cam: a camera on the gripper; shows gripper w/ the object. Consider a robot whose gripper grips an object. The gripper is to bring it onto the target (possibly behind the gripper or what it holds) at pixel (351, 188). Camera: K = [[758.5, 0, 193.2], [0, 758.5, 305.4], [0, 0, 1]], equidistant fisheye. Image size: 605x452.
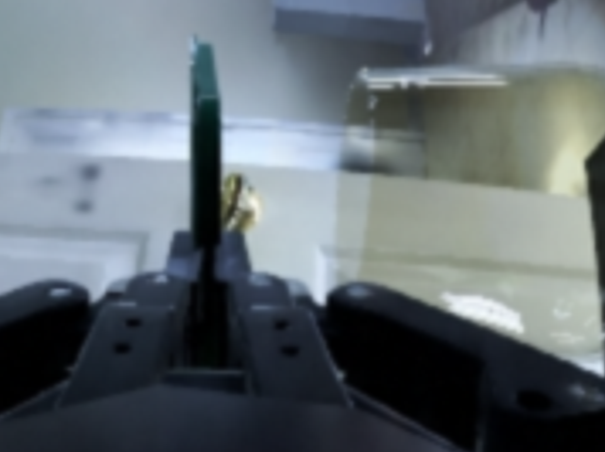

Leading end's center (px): (214, 212)
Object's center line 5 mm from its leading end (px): (196, 212)
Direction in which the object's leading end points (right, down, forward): [1.00, -0.01, 0.01]
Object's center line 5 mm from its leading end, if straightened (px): (196, 211)
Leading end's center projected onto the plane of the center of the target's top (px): (351, 222)
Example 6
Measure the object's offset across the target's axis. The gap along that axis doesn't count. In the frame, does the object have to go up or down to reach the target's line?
It has to go up in the frame.
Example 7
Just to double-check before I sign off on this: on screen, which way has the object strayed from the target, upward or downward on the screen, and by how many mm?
Downward, 9.8 mm
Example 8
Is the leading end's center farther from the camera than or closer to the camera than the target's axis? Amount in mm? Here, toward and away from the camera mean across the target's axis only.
Can't tell exactly from this view: probably between 12.0 mm closer and 17.0 mm farther. I'd look again from closer, or from another side.
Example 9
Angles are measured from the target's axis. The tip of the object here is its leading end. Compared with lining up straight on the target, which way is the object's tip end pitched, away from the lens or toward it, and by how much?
Away from the lens, 4°
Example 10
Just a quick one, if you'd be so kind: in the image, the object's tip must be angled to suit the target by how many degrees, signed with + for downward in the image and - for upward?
+4°
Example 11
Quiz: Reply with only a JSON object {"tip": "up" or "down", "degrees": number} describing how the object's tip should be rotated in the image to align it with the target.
{"tip": "down", "degrees": 4}
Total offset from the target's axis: 12.0 mm
